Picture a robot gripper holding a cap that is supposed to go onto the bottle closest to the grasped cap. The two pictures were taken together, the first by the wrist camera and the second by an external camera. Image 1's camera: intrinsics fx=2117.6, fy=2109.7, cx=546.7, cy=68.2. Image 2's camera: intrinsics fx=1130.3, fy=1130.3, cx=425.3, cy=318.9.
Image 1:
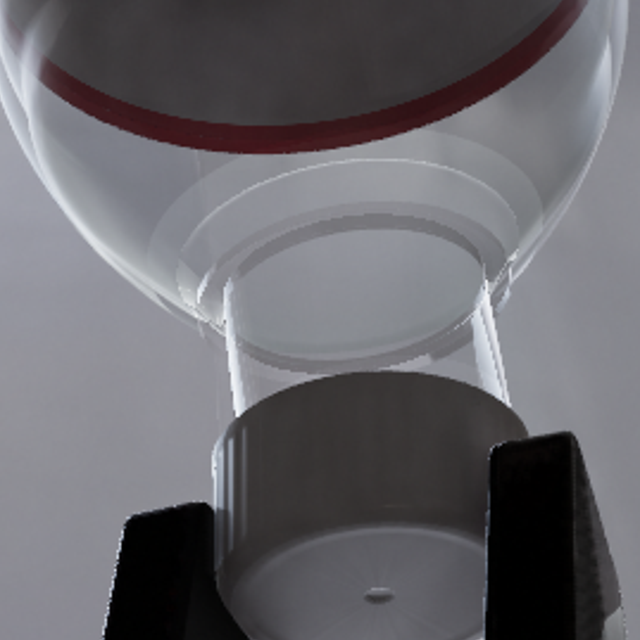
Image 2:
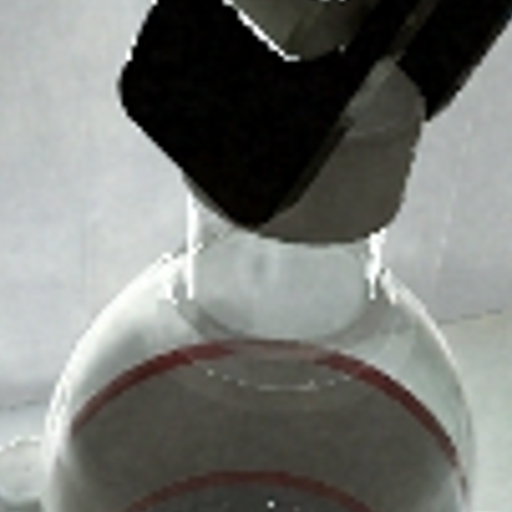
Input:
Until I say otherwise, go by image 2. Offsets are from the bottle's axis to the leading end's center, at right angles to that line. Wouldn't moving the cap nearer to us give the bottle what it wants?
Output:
Yes
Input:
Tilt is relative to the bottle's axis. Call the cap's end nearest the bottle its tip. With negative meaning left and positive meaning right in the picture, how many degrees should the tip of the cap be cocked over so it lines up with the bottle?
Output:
6°
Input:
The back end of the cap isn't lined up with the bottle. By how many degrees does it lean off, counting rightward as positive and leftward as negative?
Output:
+6°
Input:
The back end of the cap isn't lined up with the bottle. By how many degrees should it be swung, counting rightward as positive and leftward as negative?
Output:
-6°
